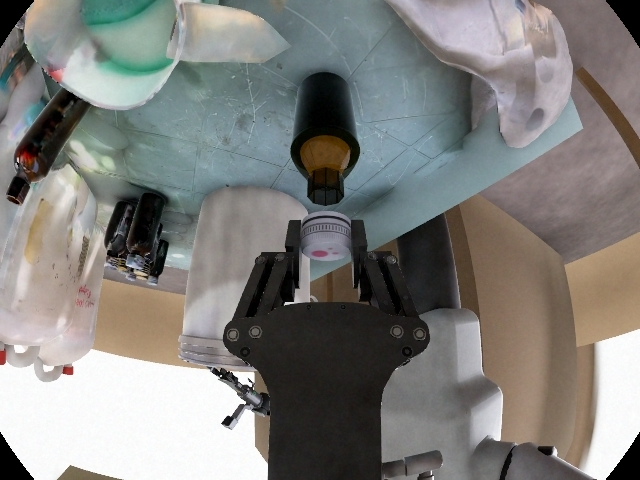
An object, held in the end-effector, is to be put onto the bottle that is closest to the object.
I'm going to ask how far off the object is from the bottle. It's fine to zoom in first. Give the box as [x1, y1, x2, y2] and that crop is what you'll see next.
[280, 130, 400, 250]
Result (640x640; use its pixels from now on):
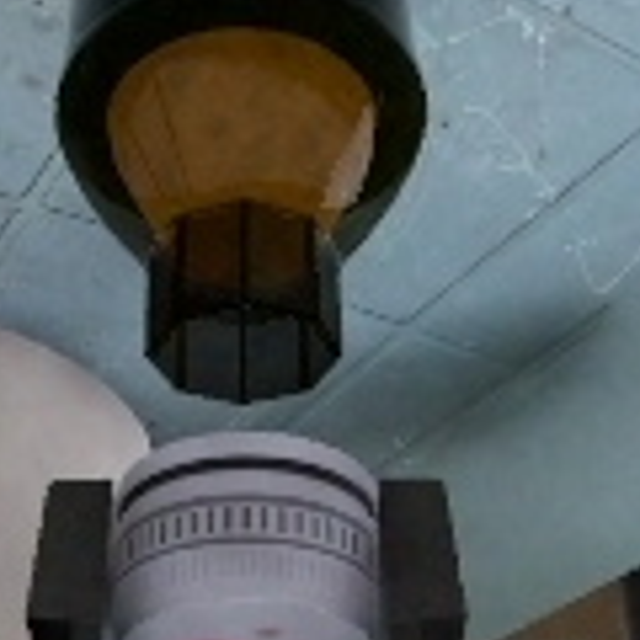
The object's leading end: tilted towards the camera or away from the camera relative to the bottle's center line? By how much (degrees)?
away, 2°
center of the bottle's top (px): [243, 354]
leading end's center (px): [246, 500]
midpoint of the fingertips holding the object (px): [247, 528]
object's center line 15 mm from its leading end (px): [246, 623]
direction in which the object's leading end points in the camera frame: [0.01, -0.90, 0.43]
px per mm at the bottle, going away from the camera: 4.5
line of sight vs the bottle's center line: 57°
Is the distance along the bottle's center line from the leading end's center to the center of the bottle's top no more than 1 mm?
no
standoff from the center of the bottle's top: 20.5 mm
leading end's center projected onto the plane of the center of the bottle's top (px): [245, 346]
